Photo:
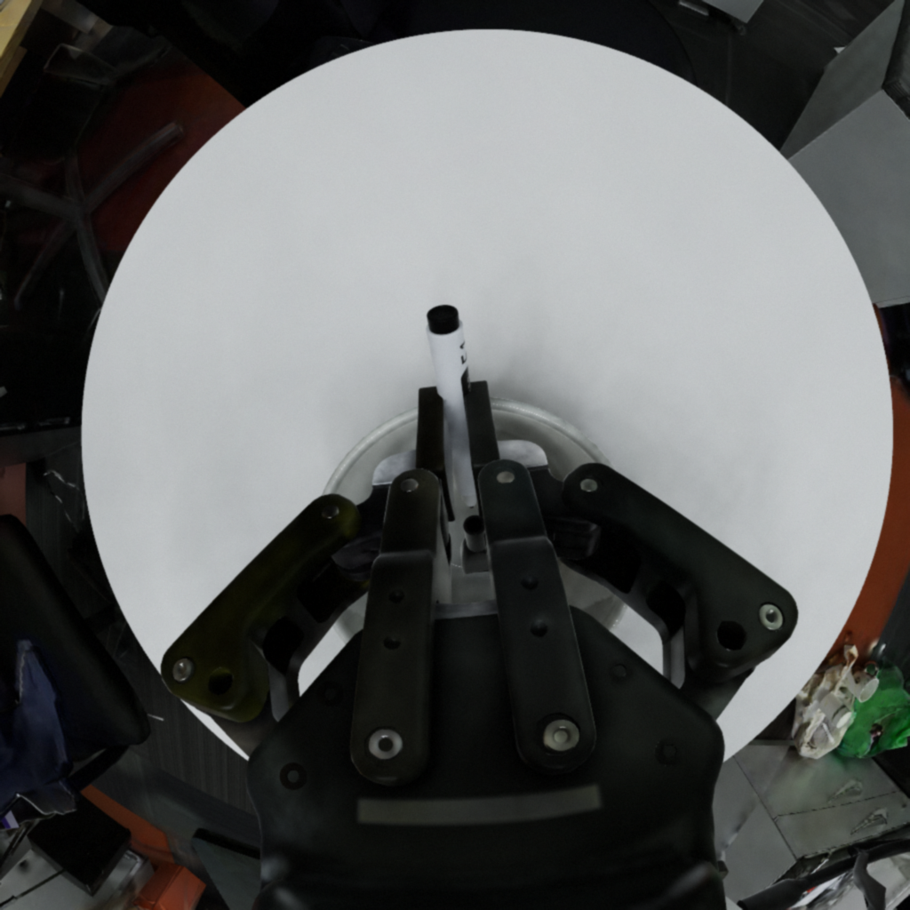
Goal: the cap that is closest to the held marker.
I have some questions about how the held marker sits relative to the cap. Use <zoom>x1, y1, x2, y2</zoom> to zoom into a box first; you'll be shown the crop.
<zoom>440, 450, 560, 570</zoom>
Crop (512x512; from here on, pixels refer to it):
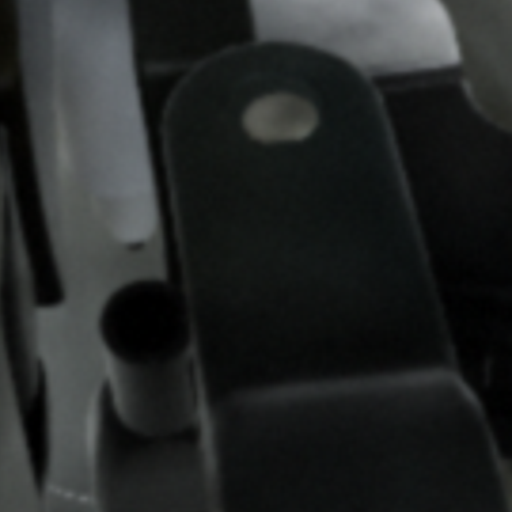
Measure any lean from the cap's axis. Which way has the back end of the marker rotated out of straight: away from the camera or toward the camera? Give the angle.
Away from the camera, 3°
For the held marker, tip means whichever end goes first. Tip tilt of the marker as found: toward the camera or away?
As found, the tip is tilted 3° toward the camera.
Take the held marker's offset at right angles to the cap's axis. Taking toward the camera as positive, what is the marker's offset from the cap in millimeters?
1.7 mm
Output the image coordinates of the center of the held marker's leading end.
(136, 249)
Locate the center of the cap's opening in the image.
(148, 321)
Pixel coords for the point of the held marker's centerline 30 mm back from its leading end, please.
(107, 51)
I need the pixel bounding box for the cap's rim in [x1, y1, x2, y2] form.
[112, 289, 184, 353]
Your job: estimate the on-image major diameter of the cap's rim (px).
72 px
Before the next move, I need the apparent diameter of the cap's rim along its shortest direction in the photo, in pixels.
63 px
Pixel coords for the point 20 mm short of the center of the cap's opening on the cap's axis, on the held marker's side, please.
(132, 223)
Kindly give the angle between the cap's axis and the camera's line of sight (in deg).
28°
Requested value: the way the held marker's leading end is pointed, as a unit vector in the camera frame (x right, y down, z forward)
[0.11, 0.64, 0.76]
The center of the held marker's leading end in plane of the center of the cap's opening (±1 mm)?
no
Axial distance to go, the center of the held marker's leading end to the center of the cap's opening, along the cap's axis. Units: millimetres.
18.0 mm
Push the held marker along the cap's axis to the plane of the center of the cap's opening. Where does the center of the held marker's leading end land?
(149, 335)
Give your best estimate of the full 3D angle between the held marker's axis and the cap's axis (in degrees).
3°
